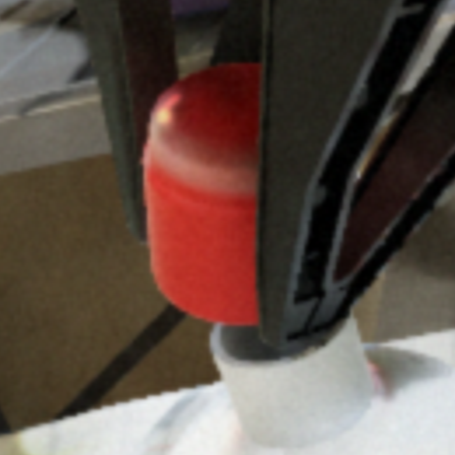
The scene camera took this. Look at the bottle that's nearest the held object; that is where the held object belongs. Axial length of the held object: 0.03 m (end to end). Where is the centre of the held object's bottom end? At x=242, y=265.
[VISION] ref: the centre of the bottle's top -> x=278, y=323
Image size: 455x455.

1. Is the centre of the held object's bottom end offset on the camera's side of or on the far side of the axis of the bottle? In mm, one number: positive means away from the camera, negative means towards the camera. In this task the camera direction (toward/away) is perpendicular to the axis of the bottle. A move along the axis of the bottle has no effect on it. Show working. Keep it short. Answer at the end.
Leading end at x=242, y=265, bottle at x=278, y=323
Gap along the axis ≈ 8.8 mm
Pushed straight on, it lands at x=258, y=311
Its miss has a component of 18.3 px away from the camera
Scale that way ≈ 3.41 px/mm
Offset = 18.3 / 3.41 = 5.4 mm
Answer: 5.4
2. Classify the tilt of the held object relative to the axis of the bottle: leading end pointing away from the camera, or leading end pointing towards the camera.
Away
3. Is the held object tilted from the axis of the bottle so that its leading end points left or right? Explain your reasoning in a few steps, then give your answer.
Leading end at x=242, y=265
30 mm back along its center line: x=240, y=107
If it were straight, that would be at x=182, y=92
The difference has a component of 49.9 px right
At about 7.21 px/mm, that's 49.9 / 7.21 = 6.9 mm
Its back end leans asin(6.9 / 30) = 13° that way, so its leading end points left
Answer: Left
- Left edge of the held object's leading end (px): x=153, y=281
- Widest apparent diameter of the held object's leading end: 181 px
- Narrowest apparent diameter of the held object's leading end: 125 px
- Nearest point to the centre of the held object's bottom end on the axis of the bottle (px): x=262, y=277
